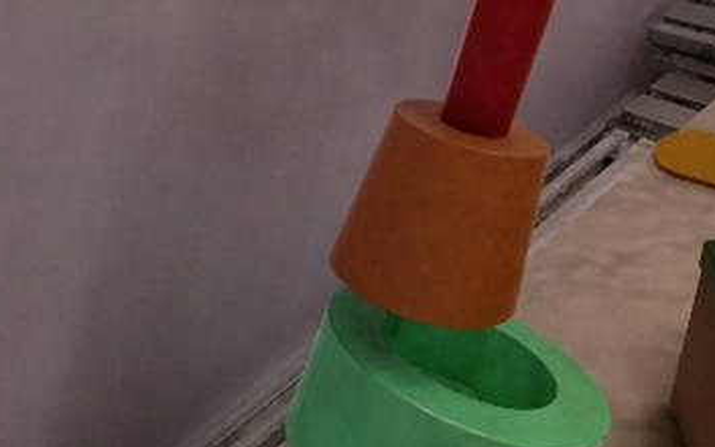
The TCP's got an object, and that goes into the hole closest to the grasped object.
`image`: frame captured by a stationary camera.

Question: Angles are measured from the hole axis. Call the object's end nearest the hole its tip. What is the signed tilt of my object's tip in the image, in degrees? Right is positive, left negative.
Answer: 4°
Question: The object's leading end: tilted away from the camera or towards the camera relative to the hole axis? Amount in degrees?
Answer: 5° away
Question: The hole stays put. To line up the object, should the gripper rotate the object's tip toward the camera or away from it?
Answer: Rotate the tip 5° toward the camera.
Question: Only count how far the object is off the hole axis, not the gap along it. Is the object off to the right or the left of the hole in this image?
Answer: The left
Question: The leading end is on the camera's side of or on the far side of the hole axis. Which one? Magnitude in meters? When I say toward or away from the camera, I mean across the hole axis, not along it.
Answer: 0.0158 m to the camera's side
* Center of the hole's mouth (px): (468, 352)
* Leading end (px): (422, 277)
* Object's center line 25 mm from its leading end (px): (444, 208)
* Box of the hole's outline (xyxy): [381, 303, 557, 409]
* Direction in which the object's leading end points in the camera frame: [-0.21, 0.84, 0.51]
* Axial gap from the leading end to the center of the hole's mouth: 0.0249 m
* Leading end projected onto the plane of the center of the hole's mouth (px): (395, 339)
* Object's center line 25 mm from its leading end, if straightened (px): (451, 208)
